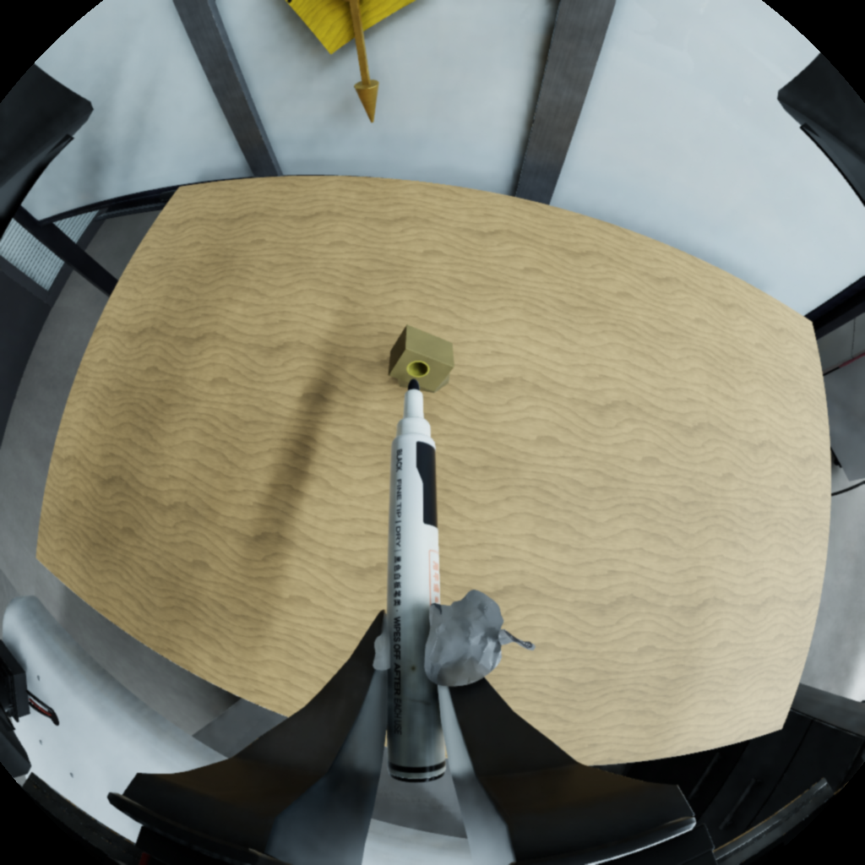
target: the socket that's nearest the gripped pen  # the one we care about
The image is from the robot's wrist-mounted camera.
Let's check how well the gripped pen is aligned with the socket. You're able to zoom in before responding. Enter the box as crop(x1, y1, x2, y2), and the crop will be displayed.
crop(350, 340, 450, 440)
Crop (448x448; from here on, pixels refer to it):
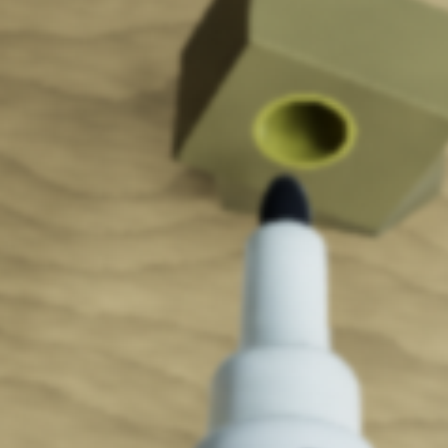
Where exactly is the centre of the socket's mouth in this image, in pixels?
(304, 132)
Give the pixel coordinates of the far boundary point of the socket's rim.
(304, 162)
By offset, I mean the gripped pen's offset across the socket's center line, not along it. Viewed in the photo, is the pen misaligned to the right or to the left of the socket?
Left
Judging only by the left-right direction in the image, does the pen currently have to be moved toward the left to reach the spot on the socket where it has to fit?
No
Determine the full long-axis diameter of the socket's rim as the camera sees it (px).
87 px
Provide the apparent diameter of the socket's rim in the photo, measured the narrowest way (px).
62 px
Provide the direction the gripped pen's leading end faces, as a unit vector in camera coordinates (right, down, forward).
[-0.02, -0.85, 0.53]
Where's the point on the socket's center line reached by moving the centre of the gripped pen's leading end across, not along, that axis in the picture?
(304, 180)
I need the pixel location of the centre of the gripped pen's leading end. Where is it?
(285, 178)
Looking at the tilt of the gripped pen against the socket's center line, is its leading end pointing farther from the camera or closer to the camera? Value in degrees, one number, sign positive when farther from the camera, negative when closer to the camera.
-5
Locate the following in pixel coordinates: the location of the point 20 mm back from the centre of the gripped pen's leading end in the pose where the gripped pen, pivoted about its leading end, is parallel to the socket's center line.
(281, 366)
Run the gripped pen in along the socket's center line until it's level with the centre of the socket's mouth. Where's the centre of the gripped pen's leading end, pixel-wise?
(286, 129)
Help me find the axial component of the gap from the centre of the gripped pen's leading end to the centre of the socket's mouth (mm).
5.9 mm
